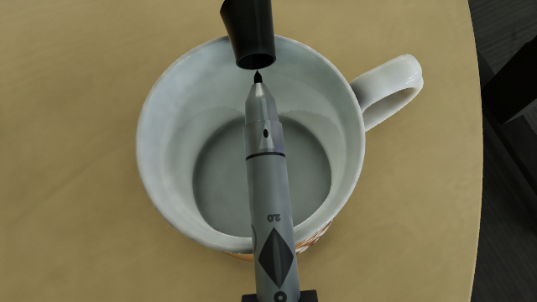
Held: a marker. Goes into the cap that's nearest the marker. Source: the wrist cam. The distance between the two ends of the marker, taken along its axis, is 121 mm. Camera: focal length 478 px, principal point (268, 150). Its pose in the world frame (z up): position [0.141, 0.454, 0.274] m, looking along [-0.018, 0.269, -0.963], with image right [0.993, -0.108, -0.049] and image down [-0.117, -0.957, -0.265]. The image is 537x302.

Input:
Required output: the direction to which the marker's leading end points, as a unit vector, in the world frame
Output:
[0.02, 1.00, -0.01]
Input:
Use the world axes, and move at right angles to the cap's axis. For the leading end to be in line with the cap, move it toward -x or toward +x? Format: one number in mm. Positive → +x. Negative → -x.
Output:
0.1
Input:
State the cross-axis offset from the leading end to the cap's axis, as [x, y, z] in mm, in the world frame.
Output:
[0.1, 0.0, 1.6]
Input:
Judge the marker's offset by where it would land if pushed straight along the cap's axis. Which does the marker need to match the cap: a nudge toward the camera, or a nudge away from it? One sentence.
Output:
It needs a nudge toward the camera.
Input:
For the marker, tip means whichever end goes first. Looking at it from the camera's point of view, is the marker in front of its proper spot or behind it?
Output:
behind
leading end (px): (257, 69)
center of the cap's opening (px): (256, 61)
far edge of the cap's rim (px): (257, 68)
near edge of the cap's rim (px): (255, 53)
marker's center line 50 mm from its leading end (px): (268, 192)
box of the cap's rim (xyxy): [238, 53, 273, 68]
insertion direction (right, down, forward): [-0.11, -0.96, 0.26]
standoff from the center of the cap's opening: 2.9 mm
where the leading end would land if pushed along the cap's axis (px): (256, 63)
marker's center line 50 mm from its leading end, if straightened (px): (270, 193)
